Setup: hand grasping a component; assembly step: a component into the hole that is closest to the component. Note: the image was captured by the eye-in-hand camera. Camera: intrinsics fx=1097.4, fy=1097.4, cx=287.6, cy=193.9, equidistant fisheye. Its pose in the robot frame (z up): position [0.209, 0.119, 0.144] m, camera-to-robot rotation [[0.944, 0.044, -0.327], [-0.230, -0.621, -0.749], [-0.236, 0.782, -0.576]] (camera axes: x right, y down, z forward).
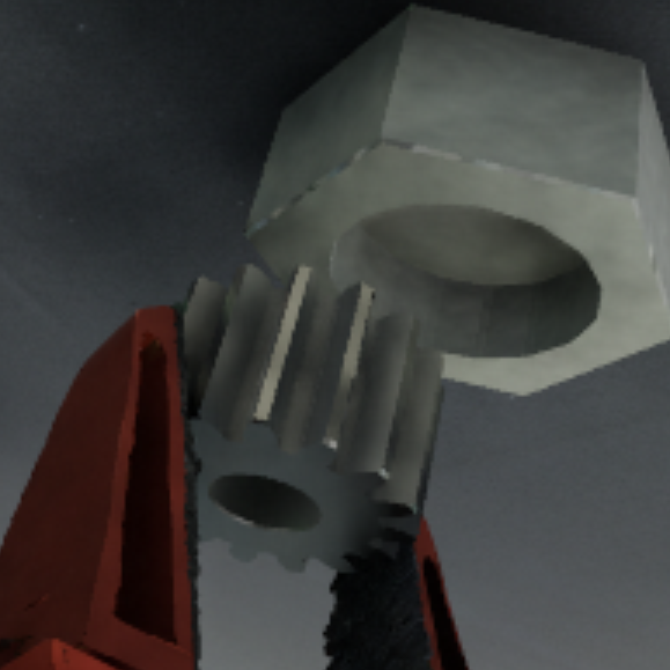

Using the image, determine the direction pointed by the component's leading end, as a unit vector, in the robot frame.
[-0.04, -0.12, -0.99]
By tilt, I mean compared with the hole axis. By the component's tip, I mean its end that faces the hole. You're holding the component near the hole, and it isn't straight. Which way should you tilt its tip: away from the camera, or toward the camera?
toward
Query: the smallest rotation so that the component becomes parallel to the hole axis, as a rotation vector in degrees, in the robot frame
[7, -2, 0]
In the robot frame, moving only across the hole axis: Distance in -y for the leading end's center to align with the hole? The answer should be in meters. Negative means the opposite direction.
0.0066
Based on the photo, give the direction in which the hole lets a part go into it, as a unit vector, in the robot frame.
[0.00, 0.00, -1.00]
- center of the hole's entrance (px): (464, 288)
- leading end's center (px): (305, 356)
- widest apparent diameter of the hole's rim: 273 px
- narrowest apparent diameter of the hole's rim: 149 px
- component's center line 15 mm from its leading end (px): (281, 441)
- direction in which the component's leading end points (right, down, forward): [0.23, -0.70, 0.67]
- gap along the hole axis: 0.0183 m
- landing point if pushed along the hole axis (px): (331, 256)
